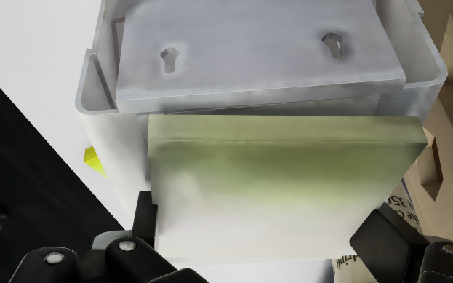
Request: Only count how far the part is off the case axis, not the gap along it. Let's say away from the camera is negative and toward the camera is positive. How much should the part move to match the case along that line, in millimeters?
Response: -17.1 mm
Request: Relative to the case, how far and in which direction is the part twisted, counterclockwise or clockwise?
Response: It's twisted 7.9° clockwise.
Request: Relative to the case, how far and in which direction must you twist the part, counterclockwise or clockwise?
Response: Twist it 7.9° counterclockwise.
